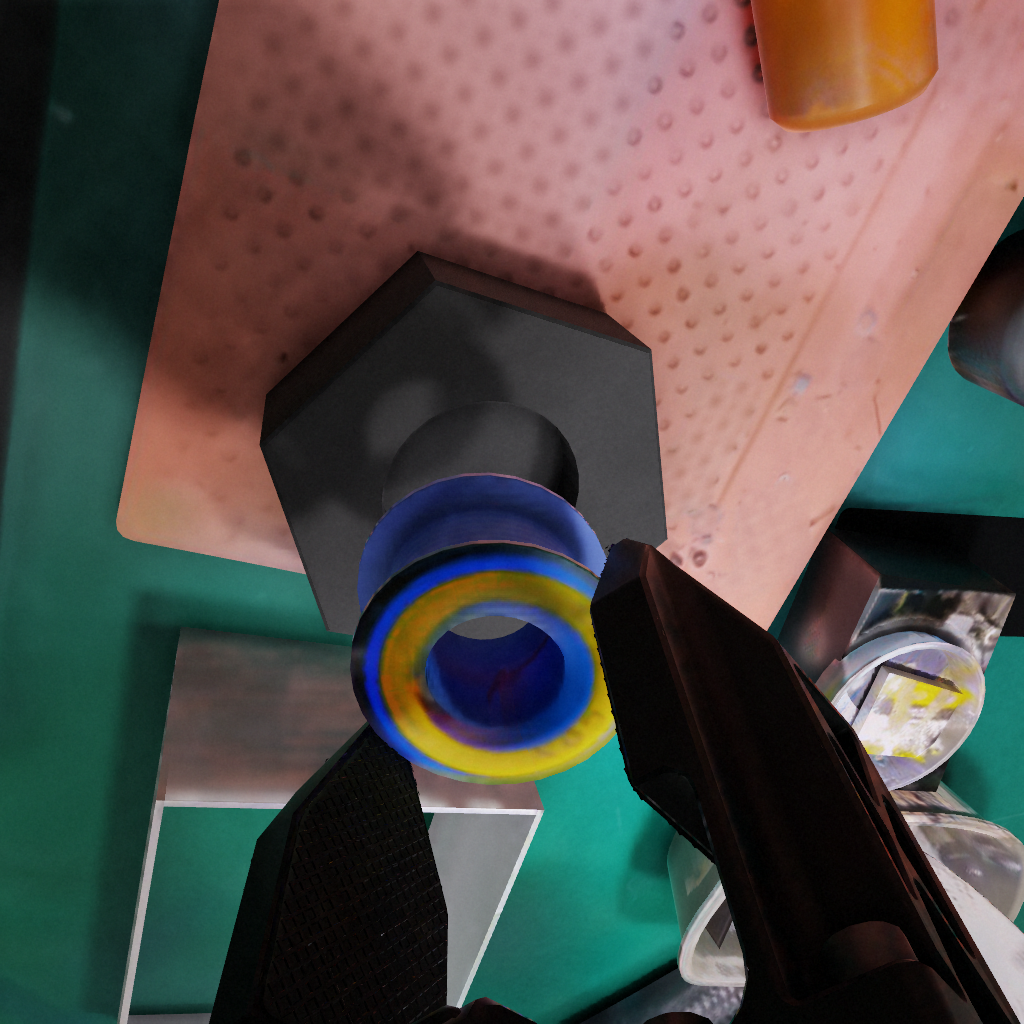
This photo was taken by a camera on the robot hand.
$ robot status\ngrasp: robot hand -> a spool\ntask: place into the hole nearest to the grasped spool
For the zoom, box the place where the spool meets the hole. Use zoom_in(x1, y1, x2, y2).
zoom_in(170, 220, 760, 810)
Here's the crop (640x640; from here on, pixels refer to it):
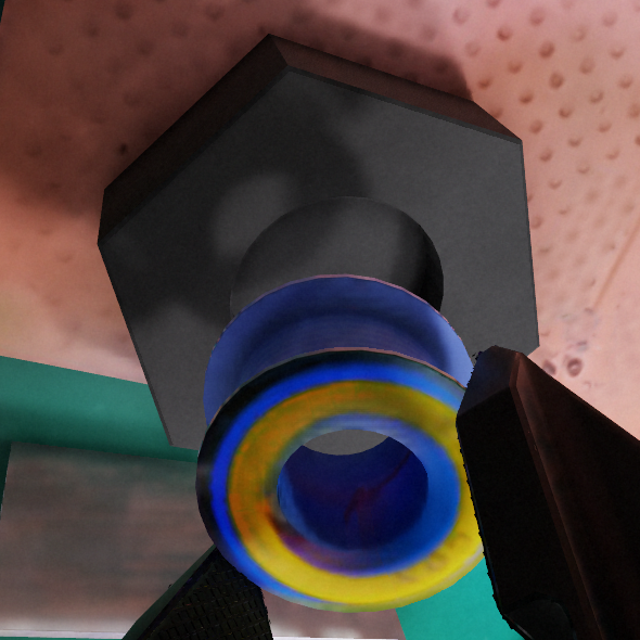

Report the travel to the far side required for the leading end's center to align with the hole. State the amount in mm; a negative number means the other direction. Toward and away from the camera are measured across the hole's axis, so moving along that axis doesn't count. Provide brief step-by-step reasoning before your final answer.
Leading end at [340, 400], hole at [339, 300]
Gap along the axis ≈ 40.7 mm
Pushed straight in, it lands at [301, 287]
Its miss has a component of 25.6 px to the near side
Scale that way ≈ 4.45 px/mm
Offset = 25.6 / 4.45 = 5.8 mm
Answer: 5.8

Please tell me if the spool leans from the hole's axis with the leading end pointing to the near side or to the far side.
far side
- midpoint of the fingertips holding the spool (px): [350, 461]
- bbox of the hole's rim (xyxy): [230, 196, 443, 394]
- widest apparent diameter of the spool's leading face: 272 px
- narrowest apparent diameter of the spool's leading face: 233 px
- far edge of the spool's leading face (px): [378, 505]
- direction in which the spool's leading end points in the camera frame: [0.01, -0.46, 0.89]
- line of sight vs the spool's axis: 33 deg
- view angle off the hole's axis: 29 deg
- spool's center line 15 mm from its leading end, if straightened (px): [359, 457]
